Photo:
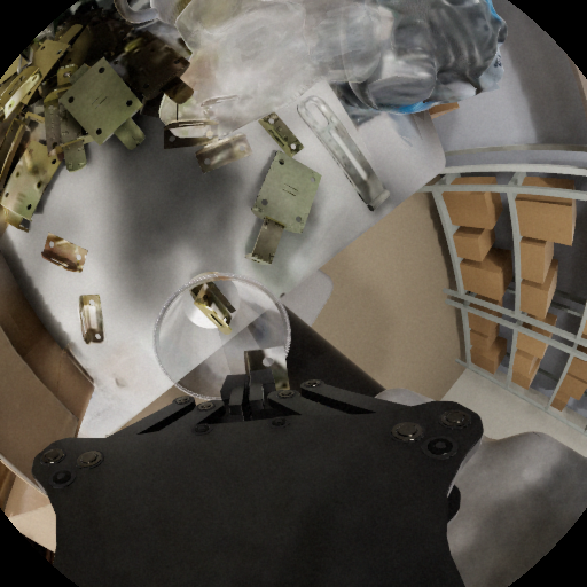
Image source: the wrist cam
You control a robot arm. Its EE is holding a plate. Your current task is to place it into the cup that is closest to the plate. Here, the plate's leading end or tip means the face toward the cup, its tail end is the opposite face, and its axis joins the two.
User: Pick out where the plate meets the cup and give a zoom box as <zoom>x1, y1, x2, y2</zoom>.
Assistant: <zoom>0, 160, 340, 500</zoom>
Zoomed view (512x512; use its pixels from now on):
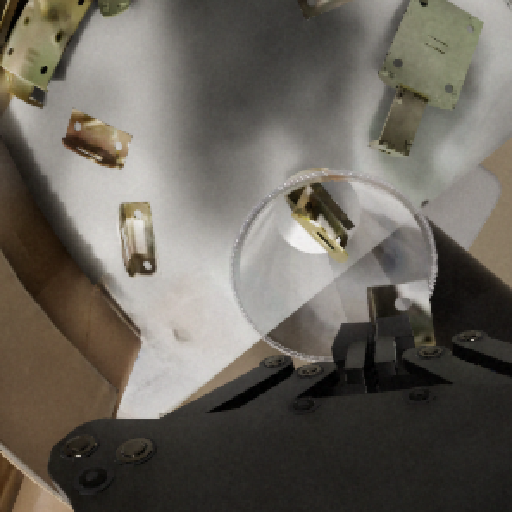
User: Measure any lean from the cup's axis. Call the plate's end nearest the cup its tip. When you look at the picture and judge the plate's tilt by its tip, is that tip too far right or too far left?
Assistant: The tip is too far right.
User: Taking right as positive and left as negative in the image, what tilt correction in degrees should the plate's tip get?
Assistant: -11°
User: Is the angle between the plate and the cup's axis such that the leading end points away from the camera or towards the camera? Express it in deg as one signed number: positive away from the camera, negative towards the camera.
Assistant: 13
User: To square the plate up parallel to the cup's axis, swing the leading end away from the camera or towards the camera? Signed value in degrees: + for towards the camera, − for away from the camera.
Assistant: 13
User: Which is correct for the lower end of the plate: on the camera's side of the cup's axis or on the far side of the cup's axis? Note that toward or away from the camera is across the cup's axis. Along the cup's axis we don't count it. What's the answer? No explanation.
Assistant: Far side
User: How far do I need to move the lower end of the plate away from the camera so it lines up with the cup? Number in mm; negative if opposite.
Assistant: -16.5
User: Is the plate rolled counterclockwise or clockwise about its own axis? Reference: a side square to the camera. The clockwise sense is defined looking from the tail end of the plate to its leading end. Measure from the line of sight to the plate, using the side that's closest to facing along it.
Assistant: Counterclockwise
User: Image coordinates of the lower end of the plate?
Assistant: (407, 345)
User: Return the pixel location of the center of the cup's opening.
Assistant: (337, 278)
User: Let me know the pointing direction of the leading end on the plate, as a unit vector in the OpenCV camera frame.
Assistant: [-0.15, -0.12, 0.98]
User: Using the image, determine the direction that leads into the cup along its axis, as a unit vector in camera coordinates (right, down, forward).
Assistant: [-0.38, -0.26, 0.89]
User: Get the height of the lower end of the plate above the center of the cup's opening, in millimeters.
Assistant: 25.0
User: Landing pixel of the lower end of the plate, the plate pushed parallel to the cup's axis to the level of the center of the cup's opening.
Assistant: (385, 304)
